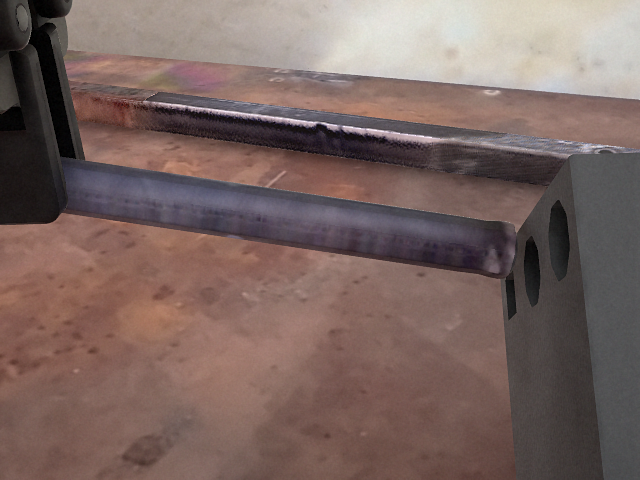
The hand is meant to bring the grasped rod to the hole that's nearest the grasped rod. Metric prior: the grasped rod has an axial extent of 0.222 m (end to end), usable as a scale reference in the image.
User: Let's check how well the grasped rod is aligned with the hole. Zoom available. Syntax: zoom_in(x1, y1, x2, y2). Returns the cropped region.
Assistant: zoom_in(280, 90, 610, 420)
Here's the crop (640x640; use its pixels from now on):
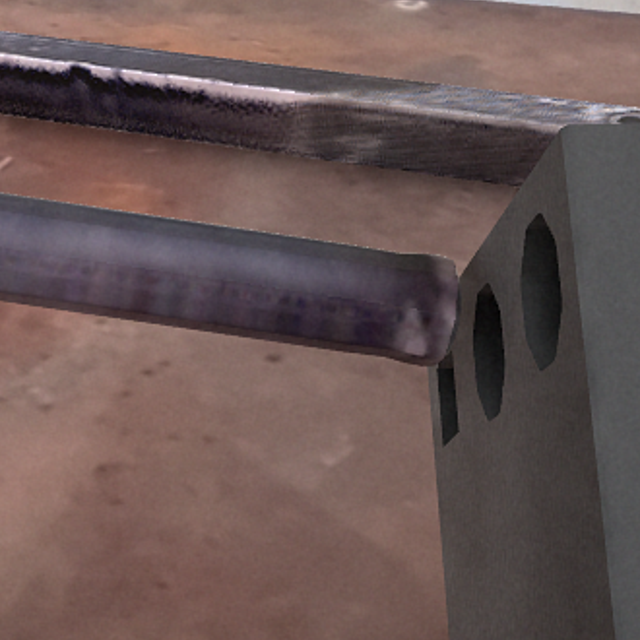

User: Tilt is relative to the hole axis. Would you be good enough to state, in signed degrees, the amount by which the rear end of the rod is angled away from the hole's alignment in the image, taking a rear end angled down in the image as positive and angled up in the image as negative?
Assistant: -10°

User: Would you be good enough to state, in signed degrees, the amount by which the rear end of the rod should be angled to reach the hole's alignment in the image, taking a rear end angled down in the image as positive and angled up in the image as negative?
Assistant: +10°

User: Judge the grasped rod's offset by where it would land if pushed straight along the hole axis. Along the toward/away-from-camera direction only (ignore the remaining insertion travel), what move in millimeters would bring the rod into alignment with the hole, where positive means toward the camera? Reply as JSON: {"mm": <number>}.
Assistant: {"mm": -4.1}

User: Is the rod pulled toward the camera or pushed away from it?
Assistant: pulled

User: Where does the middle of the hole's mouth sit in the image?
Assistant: (488, 352)

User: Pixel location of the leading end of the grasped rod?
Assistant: (452, 314)

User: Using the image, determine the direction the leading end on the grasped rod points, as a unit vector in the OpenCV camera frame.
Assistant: [0.99, 0.15, 0.00]

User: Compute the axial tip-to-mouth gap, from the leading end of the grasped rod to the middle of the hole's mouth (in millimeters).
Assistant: 4.9 mm

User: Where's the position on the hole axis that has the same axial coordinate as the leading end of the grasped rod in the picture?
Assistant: (446, 353)

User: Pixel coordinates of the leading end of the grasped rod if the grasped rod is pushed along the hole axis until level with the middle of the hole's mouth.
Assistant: (495, 313)
